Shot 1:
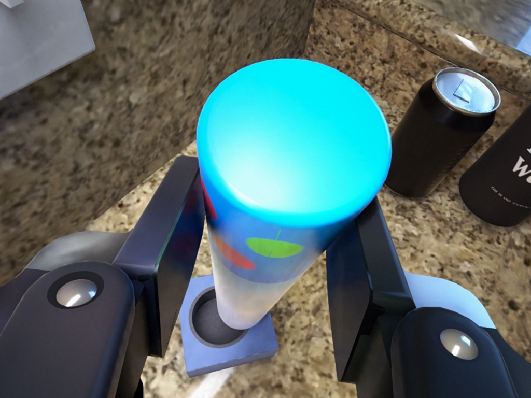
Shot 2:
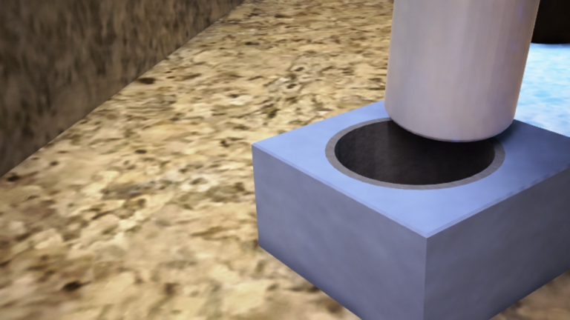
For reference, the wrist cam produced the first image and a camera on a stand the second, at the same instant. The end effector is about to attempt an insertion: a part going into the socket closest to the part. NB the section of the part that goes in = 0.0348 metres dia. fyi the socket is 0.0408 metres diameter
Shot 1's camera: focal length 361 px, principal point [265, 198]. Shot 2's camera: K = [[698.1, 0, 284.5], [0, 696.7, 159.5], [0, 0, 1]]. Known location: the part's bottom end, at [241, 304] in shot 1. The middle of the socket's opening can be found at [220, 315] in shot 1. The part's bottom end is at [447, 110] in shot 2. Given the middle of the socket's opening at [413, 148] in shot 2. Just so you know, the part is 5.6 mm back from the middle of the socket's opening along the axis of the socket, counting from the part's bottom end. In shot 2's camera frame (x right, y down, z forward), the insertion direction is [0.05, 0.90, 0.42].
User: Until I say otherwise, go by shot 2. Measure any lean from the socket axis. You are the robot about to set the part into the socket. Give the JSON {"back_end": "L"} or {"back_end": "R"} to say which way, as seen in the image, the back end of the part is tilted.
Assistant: {"back_end": "R"}
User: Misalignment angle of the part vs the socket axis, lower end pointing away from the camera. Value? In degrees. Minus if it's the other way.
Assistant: 8
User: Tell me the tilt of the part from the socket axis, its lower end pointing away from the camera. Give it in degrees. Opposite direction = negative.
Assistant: 8
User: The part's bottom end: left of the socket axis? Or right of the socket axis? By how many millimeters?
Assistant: 8 mm right
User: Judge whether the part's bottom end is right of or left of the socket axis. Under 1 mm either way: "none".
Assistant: Right
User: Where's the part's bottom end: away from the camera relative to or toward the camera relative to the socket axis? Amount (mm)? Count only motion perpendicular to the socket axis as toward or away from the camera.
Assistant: 13 mm away
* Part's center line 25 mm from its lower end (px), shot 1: [242, 299]
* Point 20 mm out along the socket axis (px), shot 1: [220, 307]
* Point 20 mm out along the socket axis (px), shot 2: [415, 74]
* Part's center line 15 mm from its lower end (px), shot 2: [454, 59]
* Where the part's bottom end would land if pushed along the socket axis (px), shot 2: [446, 129]
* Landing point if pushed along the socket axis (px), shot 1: [241, 306]
